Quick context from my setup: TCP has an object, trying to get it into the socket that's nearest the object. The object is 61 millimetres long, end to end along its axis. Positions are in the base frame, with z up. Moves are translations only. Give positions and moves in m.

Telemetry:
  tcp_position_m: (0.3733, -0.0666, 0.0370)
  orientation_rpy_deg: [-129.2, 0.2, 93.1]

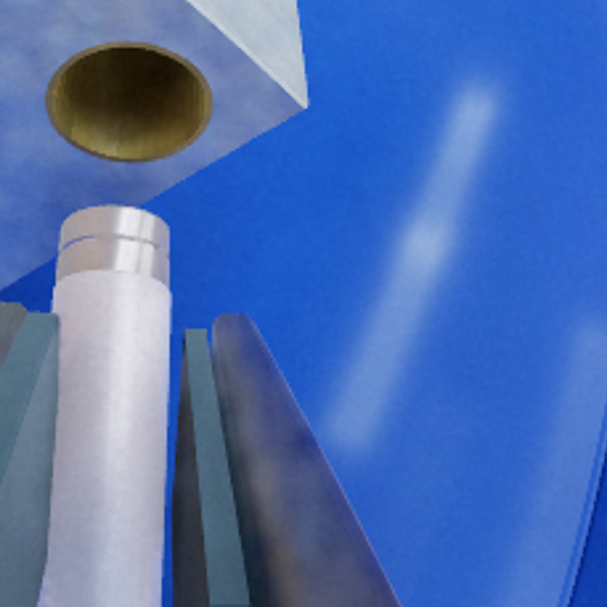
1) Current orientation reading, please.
[-129.2, 0.2, 93.1]

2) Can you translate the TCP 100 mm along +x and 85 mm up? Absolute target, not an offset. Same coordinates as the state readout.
(0.4733, -0.0666, 0.1220)
